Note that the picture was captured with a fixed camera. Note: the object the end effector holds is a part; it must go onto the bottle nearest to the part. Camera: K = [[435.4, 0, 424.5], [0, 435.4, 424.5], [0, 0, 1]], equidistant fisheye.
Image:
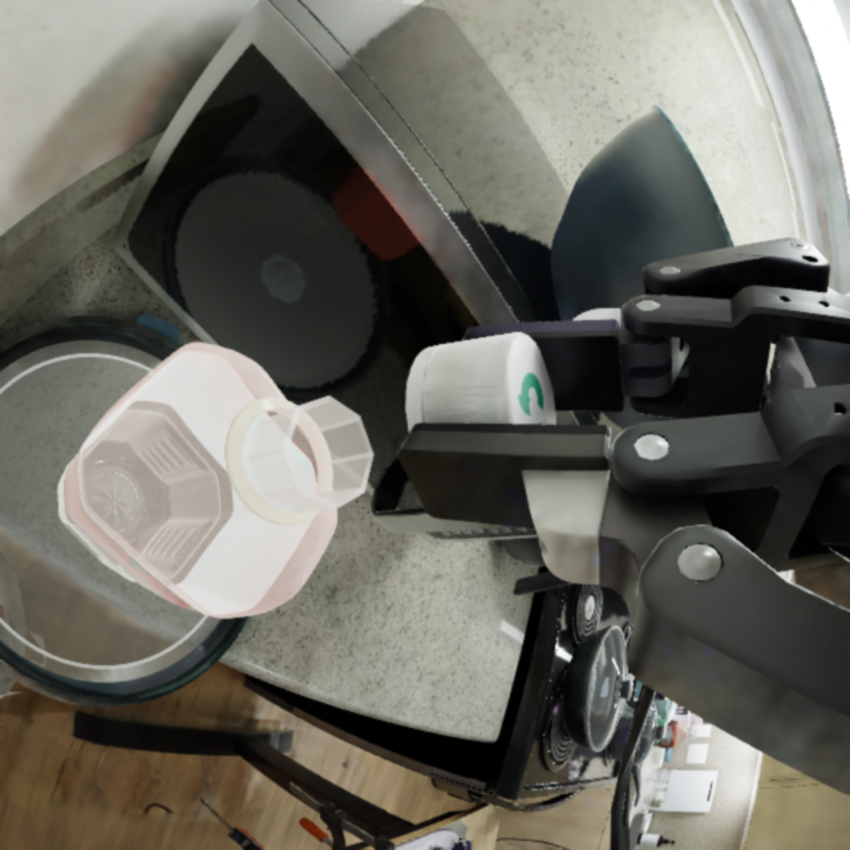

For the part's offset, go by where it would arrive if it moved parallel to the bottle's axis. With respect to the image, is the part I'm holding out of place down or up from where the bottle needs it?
up

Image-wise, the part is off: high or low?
High

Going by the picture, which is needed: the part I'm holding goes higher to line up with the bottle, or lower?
lower

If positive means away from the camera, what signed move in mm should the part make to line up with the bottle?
-21 mm

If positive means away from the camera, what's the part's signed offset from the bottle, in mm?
+21 mm

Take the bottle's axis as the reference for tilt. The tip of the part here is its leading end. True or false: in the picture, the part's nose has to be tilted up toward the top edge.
False

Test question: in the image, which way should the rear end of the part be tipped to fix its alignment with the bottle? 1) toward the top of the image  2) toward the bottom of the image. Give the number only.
1

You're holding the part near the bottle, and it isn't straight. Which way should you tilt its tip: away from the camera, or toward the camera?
away

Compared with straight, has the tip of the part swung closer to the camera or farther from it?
closer

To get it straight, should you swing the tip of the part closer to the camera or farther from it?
farther
